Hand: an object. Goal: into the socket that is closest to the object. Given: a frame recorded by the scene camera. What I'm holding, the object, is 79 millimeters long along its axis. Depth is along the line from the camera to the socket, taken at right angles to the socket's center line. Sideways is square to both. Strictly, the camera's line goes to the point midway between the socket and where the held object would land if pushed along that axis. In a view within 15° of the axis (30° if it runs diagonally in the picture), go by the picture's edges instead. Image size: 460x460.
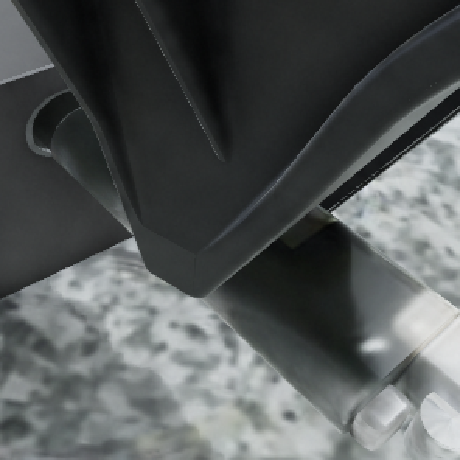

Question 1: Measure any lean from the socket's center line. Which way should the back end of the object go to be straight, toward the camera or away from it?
Toward the camera, by 5°.
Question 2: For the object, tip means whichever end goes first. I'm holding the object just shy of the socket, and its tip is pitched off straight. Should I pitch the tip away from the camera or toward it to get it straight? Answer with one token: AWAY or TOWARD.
AWAY
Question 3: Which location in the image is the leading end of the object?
[100, 118]
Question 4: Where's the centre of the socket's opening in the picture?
[92, 111]
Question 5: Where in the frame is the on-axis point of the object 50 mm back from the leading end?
[309, 293]
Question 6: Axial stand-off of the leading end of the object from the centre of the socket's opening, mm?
2.8 mm
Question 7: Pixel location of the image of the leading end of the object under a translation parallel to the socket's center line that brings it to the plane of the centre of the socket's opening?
[92, 110]
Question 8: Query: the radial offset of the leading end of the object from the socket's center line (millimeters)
0.1 mm
